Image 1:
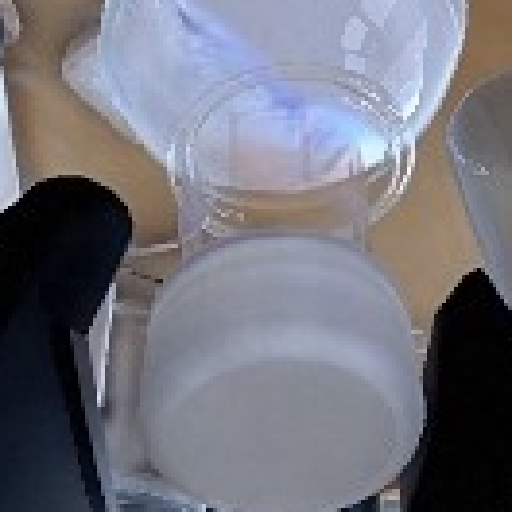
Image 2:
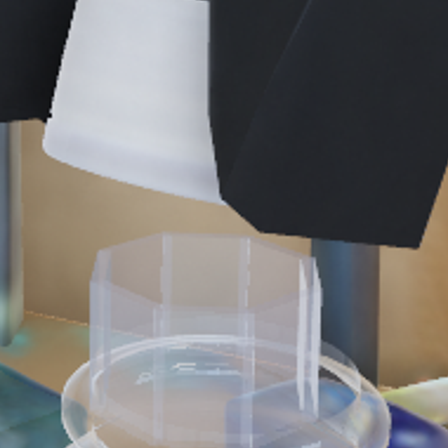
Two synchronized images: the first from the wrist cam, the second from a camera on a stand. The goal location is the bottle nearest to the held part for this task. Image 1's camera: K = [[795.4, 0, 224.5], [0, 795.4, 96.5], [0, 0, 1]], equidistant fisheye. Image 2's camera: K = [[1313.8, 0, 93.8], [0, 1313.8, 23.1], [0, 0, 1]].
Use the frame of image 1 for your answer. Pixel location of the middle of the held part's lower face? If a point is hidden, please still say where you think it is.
(278, 331)

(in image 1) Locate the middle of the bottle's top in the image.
(276, 252)

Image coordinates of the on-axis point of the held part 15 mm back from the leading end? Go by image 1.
(281, 426)

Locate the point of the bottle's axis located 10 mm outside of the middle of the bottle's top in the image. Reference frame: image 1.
(279, 319)

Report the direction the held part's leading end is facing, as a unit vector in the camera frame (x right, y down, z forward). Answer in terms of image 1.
[0.04, -0.40, 0.91]

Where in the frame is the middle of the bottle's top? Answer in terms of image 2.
(204, 269)

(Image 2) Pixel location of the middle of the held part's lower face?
(187, 179)

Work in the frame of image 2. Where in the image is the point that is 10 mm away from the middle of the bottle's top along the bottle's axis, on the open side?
(207, 174)

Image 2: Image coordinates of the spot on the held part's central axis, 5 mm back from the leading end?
(198, 130)

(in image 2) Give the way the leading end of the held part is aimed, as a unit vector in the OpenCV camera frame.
[-0.21, 0.98, 0.01]

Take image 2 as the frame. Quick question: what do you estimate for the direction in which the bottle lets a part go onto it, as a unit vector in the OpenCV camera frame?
[-0.01, 0.99, 0.17]

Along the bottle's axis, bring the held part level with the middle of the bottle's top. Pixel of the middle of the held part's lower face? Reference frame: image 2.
(185, 274)

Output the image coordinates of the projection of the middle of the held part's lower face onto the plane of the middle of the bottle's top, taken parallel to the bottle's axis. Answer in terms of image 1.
(276, 265)

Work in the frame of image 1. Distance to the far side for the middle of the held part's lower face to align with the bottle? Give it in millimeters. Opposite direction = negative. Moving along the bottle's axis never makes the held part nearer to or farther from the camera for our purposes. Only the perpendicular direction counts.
-2.5

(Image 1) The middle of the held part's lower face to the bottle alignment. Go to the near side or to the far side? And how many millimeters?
Near side, 2.5 mm

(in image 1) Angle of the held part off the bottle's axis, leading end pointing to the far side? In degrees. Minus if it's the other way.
15

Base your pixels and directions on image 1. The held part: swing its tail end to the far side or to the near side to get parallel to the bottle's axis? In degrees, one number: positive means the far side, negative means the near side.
15
